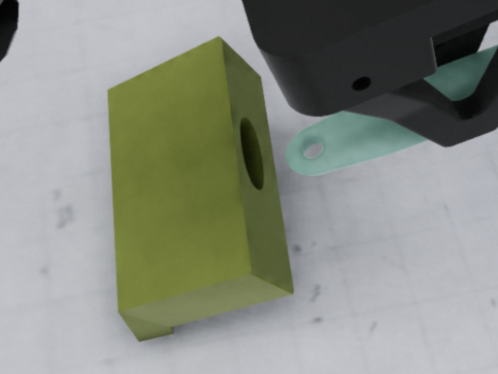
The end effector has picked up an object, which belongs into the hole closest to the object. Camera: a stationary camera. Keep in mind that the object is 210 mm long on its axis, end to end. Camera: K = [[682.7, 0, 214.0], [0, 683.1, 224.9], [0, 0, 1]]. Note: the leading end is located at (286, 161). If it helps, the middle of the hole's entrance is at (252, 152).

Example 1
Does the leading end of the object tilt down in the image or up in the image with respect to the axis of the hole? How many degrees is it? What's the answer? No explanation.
down, 2°
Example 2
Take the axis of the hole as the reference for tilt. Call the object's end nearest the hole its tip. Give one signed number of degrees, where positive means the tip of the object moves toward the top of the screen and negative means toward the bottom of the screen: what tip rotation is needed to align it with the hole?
2
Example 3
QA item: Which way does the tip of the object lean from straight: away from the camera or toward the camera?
The tip leans 12° toward the camera.
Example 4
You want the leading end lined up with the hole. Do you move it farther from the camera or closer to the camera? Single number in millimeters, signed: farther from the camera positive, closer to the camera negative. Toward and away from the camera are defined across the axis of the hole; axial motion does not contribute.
2.7
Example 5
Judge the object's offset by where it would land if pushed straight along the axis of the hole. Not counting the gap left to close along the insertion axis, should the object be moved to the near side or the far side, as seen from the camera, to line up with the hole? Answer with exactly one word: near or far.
far
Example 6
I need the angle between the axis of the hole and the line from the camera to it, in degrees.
68°
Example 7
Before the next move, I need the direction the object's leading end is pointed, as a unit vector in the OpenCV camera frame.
[-0.90, 0.35, 0.26]
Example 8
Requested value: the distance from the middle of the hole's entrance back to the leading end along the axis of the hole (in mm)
9.8 mm
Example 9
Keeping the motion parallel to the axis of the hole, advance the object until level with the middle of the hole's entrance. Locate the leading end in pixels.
(255, 173)
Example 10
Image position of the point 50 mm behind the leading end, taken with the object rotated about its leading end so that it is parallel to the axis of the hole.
(470, 94)
